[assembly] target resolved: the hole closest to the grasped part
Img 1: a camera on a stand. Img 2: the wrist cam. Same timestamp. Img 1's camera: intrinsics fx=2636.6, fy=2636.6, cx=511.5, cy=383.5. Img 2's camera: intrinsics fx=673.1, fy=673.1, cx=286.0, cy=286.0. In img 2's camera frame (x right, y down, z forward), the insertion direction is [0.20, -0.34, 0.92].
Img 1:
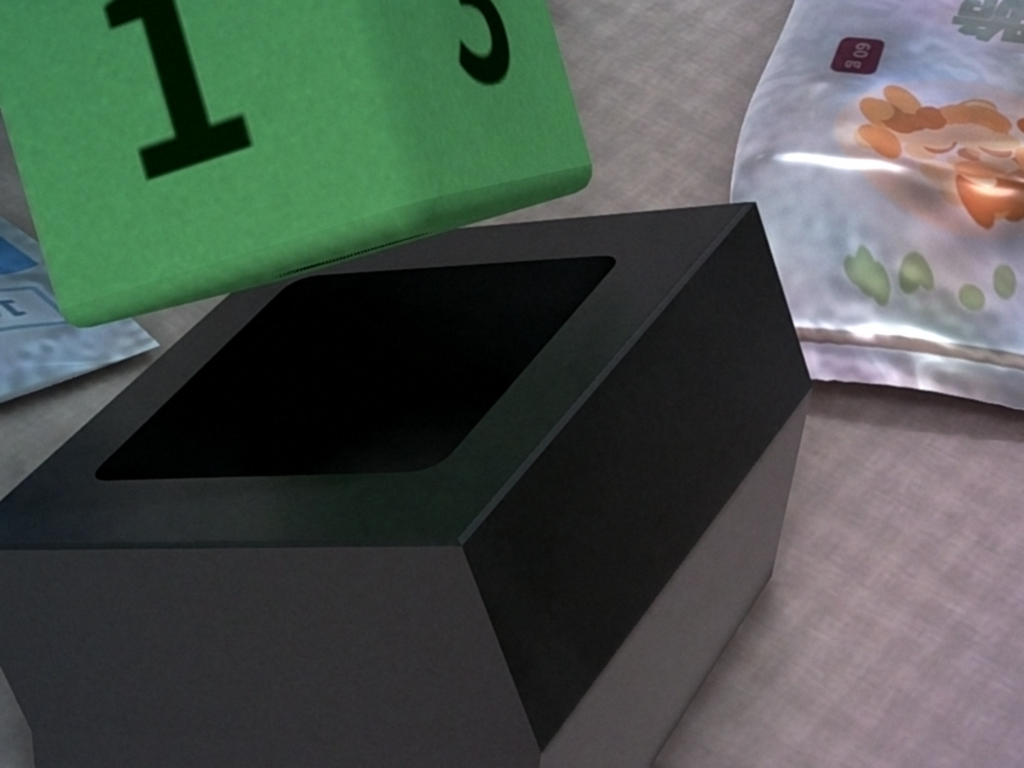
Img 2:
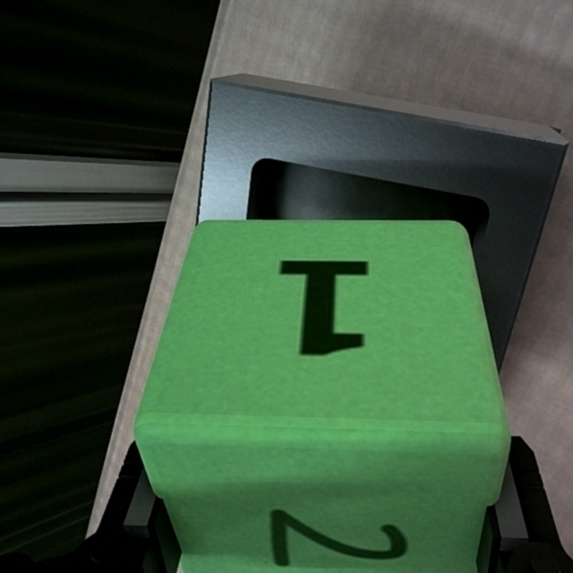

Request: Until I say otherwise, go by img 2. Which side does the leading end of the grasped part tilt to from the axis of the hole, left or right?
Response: left

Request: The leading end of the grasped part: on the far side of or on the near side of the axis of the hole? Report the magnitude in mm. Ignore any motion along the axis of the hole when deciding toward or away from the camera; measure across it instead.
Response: far side, 2 mm

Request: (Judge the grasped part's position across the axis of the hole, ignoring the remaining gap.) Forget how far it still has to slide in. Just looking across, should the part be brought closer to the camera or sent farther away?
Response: closer

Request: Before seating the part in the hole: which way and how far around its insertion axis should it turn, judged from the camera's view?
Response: clockwise 8.5°

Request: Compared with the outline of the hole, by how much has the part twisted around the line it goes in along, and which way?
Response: Anticlockwise, 8.5°.

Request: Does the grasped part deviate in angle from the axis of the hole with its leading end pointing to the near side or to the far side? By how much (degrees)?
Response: near side, 18.4 deg

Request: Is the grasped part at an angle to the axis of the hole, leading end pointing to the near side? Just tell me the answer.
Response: yes
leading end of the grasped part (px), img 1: (340, 258)
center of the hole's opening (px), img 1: (358, 364)
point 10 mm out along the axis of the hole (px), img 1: (338, 313)
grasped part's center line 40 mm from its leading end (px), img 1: (275, 31)
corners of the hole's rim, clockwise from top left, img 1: (75, 481), (296, 277), (634, 249), (434, 471)
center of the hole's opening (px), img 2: (351, 288)
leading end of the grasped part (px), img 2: (332, 314)
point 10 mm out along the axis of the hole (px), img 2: (348, 299)
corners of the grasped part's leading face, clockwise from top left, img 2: (196, 216), (471, 217), (444, 393), (225, 387)
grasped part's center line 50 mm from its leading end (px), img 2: (327, 455)
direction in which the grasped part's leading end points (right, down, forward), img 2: [0.08, -0.65, 0.75]
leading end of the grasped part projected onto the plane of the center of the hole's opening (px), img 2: (340, 291)
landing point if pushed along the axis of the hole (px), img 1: (378, 358)
